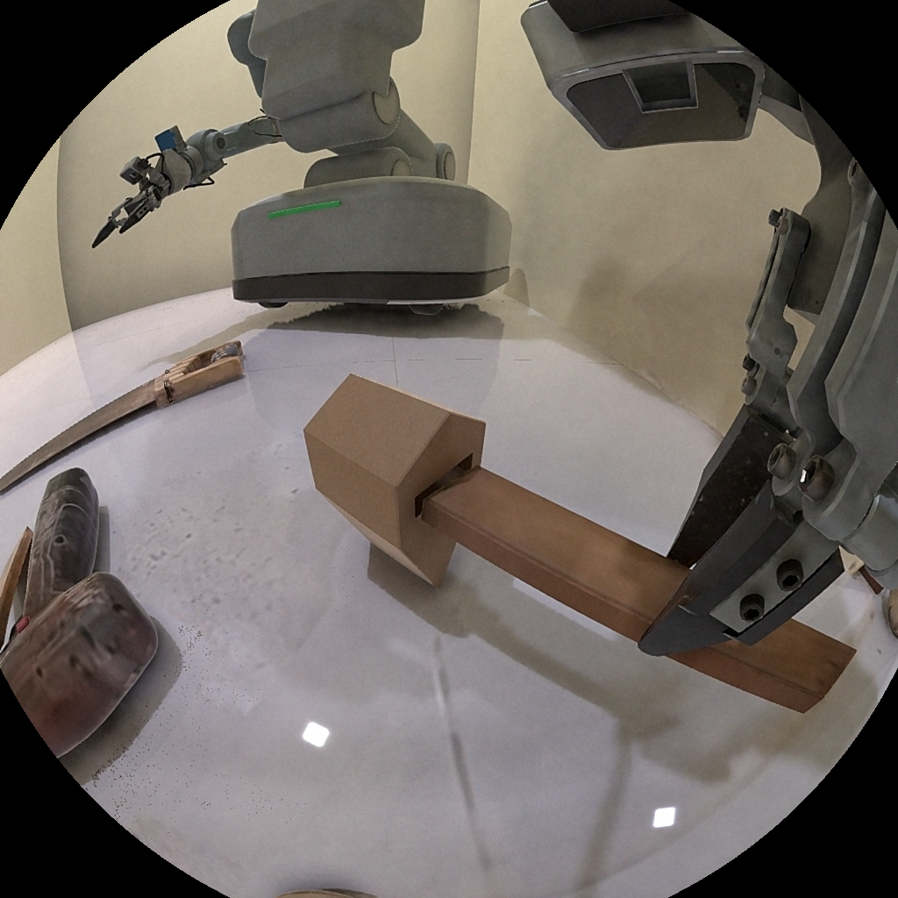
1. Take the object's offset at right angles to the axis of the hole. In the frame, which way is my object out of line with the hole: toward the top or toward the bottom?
bottom
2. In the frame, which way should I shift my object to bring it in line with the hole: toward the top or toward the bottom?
top
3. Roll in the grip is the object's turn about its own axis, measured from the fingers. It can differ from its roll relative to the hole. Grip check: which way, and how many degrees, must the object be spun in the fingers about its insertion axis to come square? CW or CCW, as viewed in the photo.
CCW 8.8°
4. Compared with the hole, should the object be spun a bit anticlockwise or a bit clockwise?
anticlockwise
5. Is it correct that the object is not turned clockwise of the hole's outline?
No
